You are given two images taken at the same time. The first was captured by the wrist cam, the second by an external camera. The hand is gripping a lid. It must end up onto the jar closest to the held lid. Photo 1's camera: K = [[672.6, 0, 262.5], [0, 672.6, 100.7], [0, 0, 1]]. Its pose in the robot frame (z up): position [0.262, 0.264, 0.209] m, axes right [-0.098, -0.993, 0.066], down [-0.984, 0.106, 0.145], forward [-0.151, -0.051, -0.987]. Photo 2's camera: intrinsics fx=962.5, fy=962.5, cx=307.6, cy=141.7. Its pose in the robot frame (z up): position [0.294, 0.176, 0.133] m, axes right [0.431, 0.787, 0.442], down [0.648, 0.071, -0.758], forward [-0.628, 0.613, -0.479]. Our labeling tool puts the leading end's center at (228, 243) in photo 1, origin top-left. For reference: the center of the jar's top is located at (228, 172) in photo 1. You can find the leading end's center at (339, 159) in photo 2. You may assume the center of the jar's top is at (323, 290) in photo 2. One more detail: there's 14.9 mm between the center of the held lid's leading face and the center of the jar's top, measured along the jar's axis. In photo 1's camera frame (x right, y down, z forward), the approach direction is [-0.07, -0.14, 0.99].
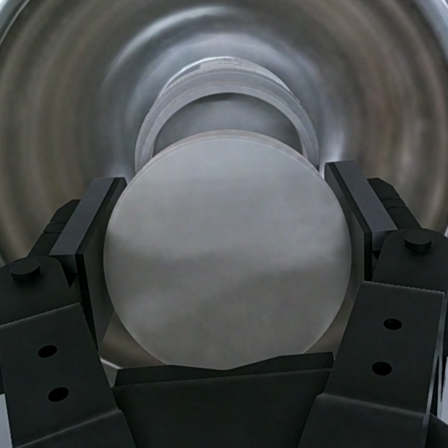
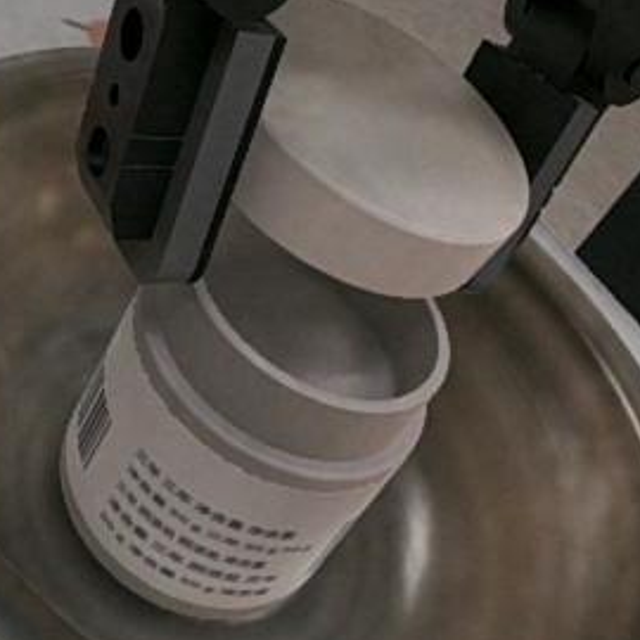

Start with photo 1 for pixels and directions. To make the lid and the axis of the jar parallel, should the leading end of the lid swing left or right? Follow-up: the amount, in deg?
Left, 1.4°
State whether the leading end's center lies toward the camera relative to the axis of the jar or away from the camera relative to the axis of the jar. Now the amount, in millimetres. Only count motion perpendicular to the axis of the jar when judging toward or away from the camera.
Away, 12 mm
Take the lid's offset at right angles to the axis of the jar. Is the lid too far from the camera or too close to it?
Too far from the camera, by 12 mm.
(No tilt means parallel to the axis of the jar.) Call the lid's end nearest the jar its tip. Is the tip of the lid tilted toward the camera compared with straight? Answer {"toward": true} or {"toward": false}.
{"toward": false}
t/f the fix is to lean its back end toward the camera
false
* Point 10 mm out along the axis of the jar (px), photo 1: (229, 183)
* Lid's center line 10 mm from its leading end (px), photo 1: (228, 256)
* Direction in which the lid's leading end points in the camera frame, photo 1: [-0.04, -0.05, 1.00]
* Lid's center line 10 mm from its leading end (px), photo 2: (375, 111)
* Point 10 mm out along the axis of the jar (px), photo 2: (354, 242)
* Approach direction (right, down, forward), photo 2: [-0.44, 0.76, 0.48]
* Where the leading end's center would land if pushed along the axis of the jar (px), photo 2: (295, 231)
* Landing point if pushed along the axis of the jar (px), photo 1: (227, 221)
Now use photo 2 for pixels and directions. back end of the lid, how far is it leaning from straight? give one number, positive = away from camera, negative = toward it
-2.7°
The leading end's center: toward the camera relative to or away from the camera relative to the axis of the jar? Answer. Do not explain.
Away
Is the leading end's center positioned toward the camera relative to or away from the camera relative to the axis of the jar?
Away
